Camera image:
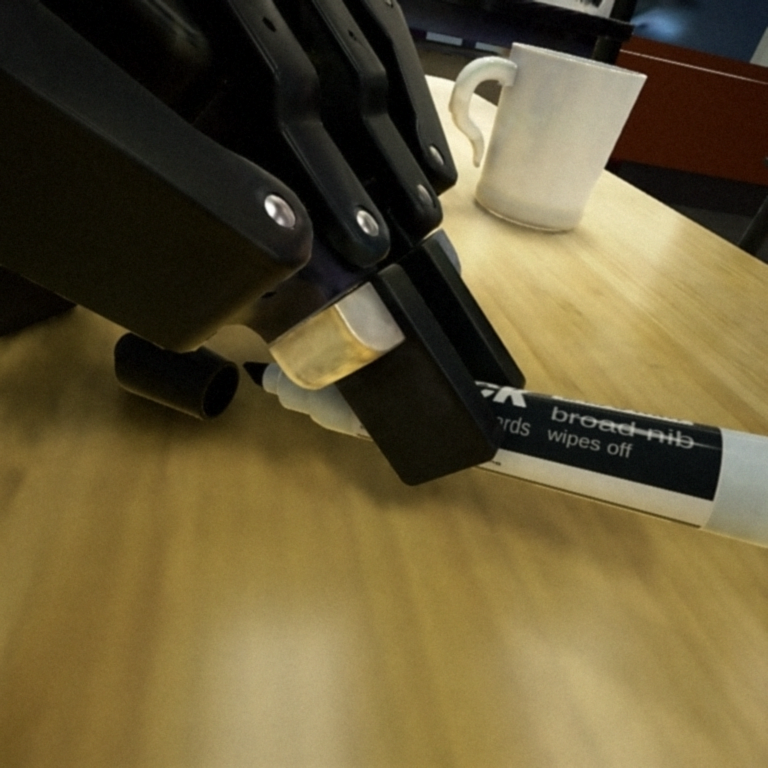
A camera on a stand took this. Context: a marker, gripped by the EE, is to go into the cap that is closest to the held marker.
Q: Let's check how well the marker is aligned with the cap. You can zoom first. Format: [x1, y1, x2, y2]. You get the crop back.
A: [160, 230, 370, 440]
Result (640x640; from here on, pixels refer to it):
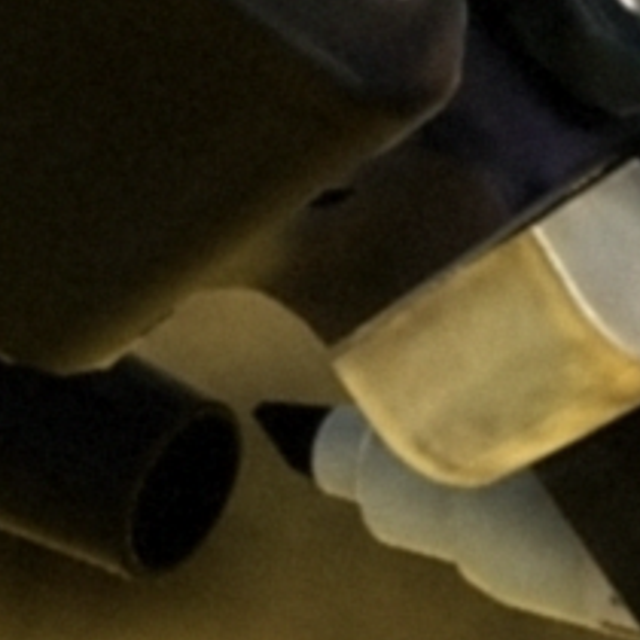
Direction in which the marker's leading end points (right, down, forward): [-0.92, -0.20, 0.35]
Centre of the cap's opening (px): [185, 492]
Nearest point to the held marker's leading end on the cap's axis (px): [233, 515]
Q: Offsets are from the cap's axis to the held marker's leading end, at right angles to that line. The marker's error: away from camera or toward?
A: Toward the camera.
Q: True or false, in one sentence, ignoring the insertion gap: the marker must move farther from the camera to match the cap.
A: True, it must move farther from the camera.
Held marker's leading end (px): [261, 422]
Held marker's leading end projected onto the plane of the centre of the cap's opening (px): [211, 399]
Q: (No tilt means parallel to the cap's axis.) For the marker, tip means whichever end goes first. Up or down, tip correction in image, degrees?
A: Up 9°
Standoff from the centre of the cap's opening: 4.6 mm
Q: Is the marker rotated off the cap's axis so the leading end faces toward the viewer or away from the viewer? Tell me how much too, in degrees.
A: Away, 8°
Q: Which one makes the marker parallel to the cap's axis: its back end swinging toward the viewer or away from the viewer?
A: Away
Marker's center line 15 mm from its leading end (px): [430, 460]
